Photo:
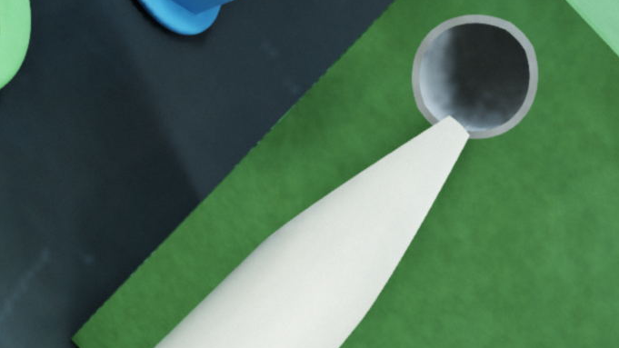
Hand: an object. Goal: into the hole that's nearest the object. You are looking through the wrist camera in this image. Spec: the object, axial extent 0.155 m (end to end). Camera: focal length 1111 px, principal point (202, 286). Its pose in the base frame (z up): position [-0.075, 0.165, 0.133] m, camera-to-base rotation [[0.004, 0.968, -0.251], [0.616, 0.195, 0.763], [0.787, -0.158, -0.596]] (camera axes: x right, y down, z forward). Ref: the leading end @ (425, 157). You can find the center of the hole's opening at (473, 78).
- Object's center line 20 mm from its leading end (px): (350, 239)
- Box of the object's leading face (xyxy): [381, 111, 473, 199]
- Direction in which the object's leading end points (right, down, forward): [0.53, -0.50, 0.68]
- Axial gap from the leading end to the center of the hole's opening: 13 mm
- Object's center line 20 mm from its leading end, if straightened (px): (360, 226)
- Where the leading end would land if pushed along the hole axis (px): (461, 119)
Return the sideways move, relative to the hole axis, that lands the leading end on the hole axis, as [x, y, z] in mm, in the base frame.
[-3.6, -2.8, 3.1]
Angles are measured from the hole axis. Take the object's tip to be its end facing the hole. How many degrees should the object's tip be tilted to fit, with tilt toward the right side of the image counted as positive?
-3°
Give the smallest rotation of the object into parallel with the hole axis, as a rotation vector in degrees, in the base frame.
[-4, -3, -3]
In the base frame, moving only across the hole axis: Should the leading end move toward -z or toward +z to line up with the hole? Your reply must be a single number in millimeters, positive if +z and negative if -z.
3
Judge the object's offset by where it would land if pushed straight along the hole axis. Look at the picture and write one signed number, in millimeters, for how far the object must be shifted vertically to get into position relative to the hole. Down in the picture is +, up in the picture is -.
-5 mm
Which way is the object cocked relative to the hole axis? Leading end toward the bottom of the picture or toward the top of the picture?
Up
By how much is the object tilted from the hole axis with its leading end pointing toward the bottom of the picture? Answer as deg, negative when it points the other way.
-5
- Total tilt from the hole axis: 6 deg
